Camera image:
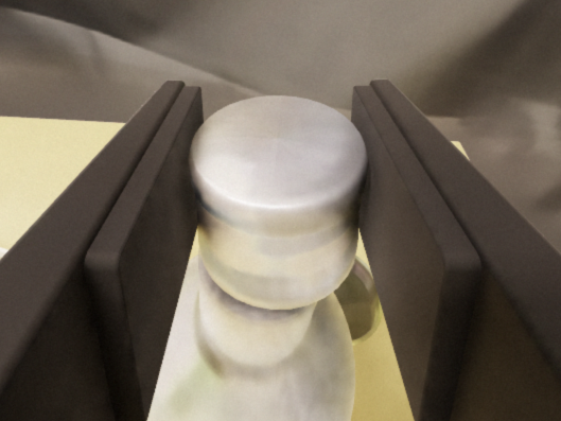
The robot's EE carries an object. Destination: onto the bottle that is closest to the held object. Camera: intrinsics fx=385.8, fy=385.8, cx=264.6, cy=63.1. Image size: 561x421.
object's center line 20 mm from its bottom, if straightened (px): (291, 165)
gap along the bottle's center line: 11.0 mm
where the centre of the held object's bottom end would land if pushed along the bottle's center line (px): (271, 264)
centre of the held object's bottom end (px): (277, 235)

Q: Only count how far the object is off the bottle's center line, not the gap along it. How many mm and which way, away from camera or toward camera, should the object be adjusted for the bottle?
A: 2.5 mm away from the camera.

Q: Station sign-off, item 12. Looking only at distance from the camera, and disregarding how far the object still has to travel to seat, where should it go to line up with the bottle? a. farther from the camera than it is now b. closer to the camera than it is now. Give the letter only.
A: a
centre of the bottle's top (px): (263, 250)

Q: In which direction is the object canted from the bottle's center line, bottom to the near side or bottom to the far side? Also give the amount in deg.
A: near side, 8.7°

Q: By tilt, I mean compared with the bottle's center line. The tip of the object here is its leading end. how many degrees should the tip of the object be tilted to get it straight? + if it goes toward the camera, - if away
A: -8.7°
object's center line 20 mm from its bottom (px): (277, 149)
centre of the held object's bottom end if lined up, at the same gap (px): (268, 220)

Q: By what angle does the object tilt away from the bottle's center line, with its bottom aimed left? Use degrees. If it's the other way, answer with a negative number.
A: -7.3
